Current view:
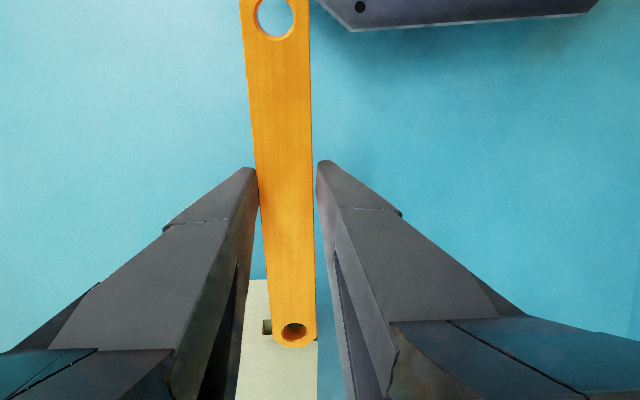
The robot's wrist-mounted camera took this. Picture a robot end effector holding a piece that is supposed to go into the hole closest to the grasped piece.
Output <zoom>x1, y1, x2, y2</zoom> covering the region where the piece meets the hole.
<zoom>240, 190, 450, 400</zoom>
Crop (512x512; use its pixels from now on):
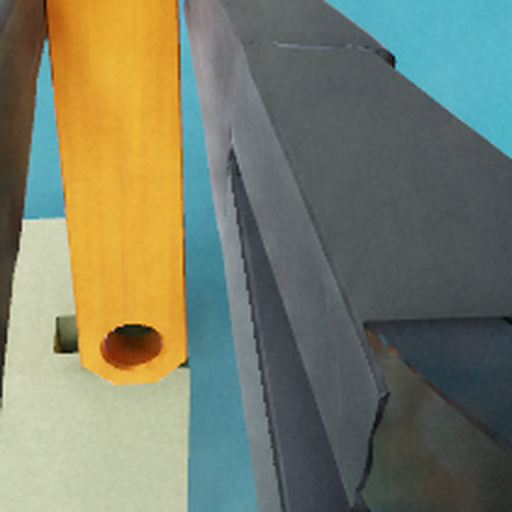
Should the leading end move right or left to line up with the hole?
Left
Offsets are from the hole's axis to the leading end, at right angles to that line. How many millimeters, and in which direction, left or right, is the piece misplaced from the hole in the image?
3.9 mm, right
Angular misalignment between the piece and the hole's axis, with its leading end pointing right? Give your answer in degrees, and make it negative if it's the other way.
1.1
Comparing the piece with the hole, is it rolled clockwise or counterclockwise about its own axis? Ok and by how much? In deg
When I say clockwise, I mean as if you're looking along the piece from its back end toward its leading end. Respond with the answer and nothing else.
Clockwise, 0.3°
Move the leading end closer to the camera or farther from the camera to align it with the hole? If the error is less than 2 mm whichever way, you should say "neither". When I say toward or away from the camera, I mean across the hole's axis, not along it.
Farther
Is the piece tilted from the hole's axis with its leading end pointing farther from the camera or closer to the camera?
Closer
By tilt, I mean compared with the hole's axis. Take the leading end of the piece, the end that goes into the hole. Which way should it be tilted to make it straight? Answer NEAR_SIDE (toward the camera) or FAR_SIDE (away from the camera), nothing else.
FAR_SIDE
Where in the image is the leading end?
(135, 367)
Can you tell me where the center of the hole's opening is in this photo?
(105, 332)
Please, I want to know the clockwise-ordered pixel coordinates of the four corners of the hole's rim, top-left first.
(56, 316), (156, 311), (157, 349), (53, 354)
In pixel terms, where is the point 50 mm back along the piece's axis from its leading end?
(115, 50)
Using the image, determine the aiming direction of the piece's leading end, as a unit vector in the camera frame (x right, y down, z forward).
[0.01, 0.88, 0.48]
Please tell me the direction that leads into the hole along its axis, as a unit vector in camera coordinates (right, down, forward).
[-0.02, 0.84, 0.54]
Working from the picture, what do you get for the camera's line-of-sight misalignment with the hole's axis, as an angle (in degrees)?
38.7°
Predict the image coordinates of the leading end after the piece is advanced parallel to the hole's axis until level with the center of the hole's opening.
(135, 377)
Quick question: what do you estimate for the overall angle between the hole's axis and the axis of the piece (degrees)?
4.6°
